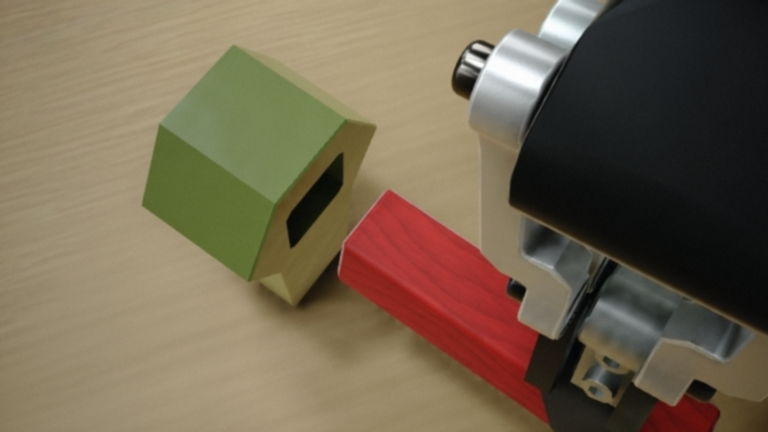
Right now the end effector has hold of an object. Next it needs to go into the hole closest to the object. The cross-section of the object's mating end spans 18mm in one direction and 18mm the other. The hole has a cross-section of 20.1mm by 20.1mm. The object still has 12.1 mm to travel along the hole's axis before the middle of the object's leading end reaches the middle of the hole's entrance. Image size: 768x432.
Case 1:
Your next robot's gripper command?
Turn the object 6 degrees counterclockwise, as seen from its back end. Then guide it straight in.
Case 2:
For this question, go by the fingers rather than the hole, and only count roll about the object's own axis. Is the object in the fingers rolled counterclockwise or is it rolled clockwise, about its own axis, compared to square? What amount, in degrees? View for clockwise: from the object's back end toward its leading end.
Counterclockwise, 5 degrees
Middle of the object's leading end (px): [360, 231]
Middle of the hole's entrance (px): [316, 201]
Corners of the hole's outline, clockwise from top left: [343, 148], [343, 186], [290, 251], [285, 218]
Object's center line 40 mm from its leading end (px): [514, 336]
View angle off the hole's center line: 75 degrees
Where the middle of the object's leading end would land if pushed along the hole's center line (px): [316, 201]
